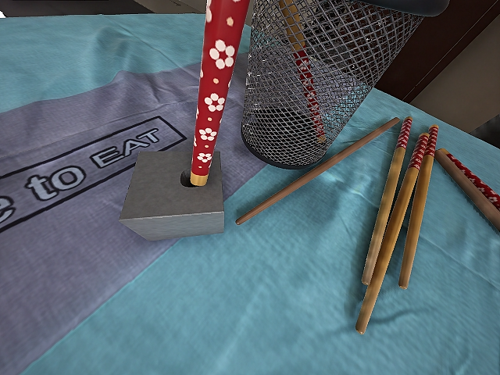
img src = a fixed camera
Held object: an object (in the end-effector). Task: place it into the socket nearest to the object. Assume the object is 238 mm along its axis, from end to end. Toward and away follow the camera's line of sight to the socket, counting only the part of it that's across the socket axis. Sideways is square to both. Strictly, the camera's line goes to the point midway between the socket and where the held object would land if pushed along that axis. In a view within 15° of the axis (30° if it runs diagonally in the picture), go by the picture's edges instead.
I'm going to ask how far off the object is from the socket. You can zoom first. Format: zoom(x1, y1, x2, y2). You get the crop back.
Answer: zoom(140, 120, 240, 220)
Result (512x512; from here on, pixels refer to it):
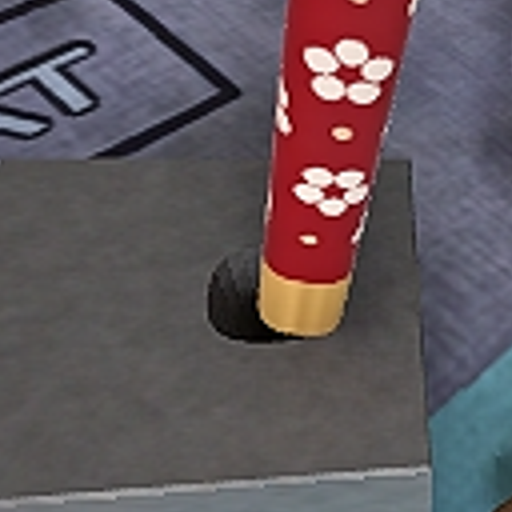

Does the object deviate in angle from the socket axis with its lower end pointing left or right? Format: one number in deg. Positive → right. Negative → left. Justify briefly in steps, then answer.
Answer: Lower end at (300, 308)
20 mm back along its center line: (325, 159)
If it were straight, that would be at (267, 153)
The difference has a component of 55.6 px right
At about 13.76 px/mm, that's 55.6 / 13.76 = 4.0 mm
Its upper end leans asin(4.0 / 20) = 12° that way, so its lower end points left
Answer: -12

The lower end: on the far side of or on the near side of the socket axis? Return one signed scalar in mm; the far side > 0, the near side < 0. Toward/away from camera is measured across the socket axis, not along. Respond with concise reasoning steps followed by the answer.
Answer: Lower end at (300, 308), socket at (271, 292)
Gap along the axis ≈ 1.4 mm
Pushed straight in, it lands at (302, 316)
Its miss has a component of 29.1 px to the near side
Scale that way ≈ 8.34 px/mm
Offset = 29.1 / 8.34 = 3.5 mm
Answer: -3.5

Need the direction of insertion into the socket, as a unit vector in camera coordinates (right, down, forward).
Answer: [-0.15, 0.54, 0.83]

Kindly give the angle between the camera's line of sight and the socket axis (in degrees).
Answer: 37°

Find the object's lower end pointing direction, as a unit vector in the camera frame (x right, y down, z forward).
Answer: [-0.35, 0.53, 0.77]

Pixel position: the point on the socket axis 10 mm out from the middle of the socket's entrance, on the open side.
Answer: (253, 225)

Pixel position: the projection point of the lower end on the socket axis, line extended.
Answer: (268, 284)

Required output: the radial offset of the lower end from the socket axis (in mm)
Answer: 4.2 mm
